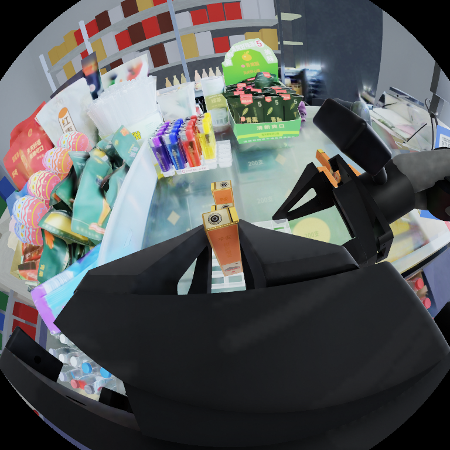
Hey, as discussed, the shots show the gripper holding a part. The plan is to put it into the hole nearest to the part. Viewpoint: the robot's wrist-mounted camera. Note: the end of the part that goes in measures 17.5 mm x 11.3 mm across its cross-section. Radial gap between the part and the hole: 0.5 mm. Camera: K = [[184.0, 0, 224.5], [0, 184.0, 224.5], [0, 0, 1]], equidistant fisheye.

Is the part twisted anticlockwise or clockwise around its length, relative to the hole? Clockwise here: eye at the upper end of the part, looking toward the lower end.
Anticlockwise
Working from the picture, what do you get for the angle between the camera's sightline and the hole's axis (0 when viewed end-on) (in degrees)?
21°
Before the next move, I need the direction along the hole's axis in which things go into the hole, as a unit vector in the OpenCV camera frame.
[0.14, 0.59, 0.79]
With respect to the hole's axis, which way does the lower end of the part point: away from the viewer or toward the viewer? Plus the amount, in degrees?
Away, 5°
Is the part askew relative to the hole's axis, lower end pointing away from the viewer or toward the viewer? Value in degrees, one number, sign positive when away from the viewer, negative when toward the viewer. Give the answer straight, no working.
5
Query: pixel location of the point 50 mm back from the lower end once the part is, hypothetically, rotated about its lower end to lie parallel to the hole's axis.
(224, 239)
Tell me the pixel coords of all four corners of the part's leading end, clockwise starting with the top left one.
(221, 265), (240, 260), (243, 272), (224, 276)
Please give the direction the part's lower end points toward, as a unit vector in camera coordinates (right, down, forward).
[0.12, 0.53, 0.84]
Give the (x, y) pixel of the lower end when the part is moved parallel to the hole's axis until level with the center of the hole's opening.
(234, 276)
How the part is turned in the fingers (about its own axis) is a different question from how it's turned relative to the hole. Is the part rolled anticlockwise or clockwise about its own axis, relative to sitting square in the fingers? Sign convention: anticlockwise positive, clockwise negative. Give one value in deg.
9
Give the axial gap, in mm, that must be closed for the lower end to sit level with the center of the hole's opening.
Can't tell exactly at this size: probably 7 to 26 mm. A closer look would help.
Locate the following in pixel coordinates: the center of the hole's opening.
(234, 276)
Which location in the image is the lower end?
(232, 268)
